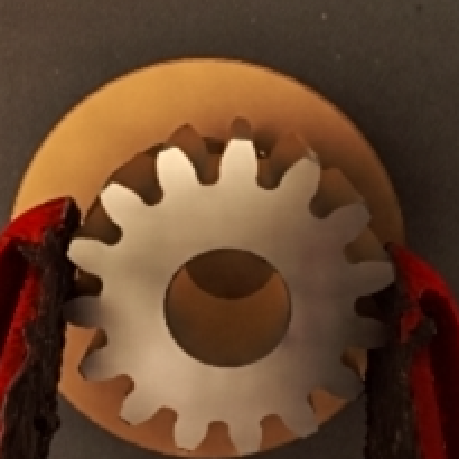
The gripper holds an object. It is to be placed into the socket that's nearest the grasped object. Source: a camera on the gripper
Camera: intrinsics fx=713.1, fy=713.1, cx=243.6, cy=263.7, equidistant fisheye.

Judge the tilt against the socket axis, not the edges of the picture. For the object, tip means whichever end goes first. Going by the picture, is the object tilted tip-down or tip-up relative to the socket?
tip-up
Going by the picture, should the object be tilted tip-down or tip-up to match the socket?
tip-down
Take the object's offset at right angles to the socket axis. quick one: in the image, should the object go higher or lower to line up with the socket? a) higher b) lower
b
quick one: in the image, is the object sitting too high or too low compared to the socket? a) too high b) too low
a
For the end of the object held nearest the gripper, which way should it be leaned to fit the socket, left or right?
left
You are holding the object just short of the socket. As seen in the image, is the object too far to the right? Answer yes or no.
Yes
